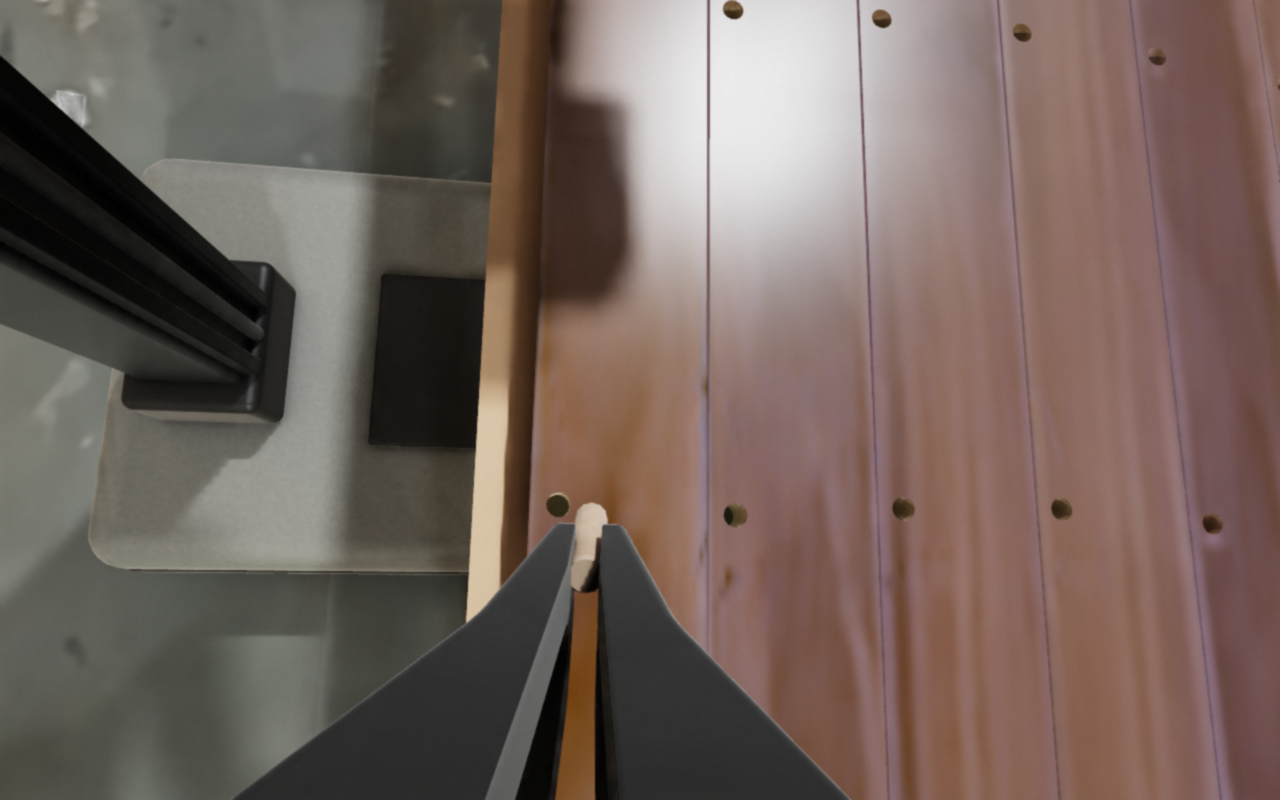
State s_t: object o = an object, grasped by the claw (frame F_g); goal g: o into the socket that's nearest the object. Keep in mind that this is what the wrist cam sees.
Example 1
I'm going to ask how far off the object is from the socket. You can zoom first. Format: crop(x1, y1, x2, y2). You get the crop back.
crop(510, 470, 640, 600)
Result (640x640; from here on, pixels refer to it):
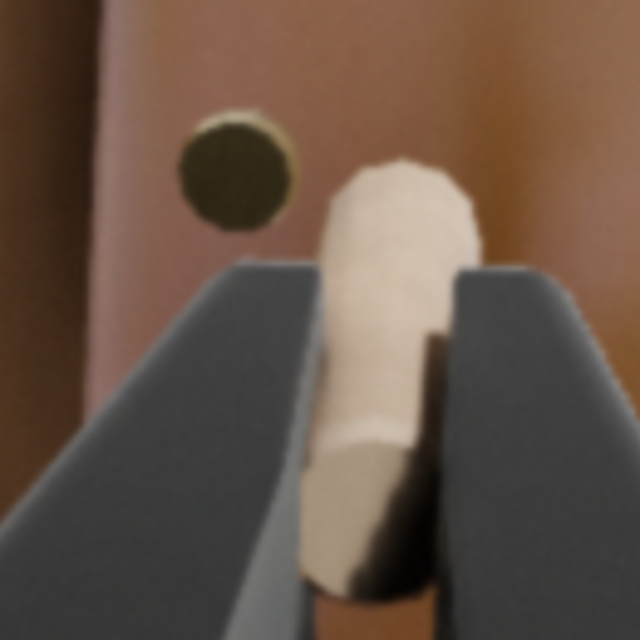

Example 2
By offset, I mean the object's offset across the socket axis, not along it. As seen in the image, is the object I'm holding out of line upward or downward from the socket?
downward

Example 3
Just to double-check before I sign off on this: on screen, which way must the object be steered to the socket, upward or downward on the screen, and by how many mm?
Upward, 3.4 mm

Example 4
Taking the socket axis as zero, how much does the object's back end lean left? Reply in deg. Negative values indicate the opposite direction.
5

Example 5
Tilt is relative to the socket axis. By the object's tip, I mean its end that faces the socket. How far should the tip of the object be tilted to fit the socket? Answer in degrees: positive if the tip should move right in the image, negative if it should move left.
-5°

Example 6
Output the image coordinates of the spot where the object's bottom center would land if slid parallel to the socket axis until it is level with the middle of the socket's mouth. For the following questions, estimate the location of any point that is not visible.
[349, 247]

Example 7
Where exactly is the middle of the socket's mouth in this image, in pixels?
[240, 170]

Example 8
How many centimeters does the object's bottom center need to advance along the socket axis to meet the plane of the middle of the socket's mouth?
Can't tell exactly from nearly end-on: roughly 1.60 to 3.40 cm. A look from the side would settle it.

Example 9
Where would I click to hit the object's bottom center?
[400, 232]

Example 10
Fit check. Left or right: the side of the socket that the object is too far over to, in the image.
Right

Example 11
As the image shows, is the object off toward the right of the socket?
Yes

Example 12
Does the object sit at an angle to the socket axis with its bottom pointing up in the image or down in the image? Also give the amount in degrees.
17 degrees up

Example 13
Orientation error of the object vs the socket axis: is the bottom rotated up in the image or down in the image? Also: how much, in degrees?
17 degrees up

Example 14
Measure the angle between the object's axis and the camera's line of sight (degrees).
15

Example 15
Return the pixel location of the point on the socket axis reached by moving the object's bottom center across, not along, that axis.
[267, 137]
